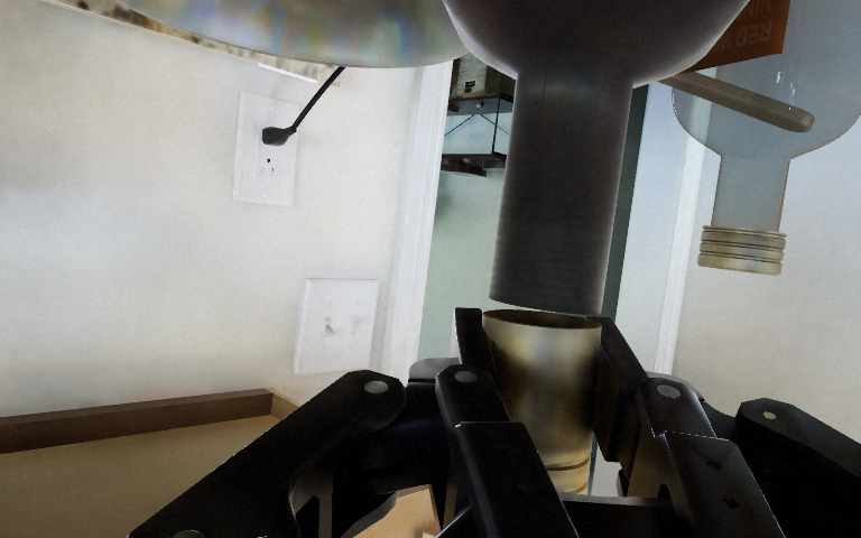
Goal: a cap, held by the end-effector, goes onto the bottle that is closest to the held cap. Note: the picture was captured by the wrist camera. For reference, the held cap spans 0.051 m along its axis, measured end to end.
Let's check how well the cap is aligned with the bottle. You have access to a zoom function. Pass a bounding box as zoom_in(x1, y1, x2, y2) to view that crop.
zoom_in(430, 290, 650, 510)
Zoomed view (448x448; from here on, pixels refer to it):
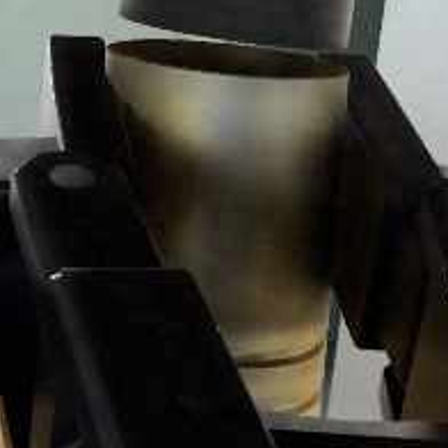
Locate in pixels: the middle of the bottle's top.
(231, 28)
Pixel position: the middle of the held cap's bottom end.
(226, 56)
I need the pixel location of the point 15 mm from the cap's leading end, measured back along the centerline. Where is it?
(215, 174)
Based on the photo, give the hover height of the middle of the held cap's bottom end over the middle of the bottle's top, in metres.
0.0033
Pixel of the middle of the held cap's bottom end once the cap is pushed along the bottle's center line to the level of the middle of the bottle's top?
(229, 30)
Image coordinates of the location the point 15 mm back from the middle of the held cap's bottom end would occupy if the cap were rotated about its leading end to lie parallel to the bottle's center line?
(210, 173)
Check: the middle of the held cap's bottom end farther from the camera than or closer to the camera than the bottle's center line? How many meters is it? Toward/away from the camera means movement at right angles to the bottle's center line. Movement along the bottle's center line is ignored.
Hard to tell from this view: somewhere between 0.0120 m closer and 0.0010 m farther. A closer look or another angle would help.
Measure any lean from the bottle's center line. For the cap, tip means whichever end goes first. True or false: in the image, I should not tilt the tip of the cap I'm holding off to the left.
True
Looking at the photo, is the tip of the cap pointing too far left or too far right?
It's pointing too far left.
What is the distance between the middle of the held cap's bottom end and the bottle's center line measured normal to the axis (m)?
0.0022
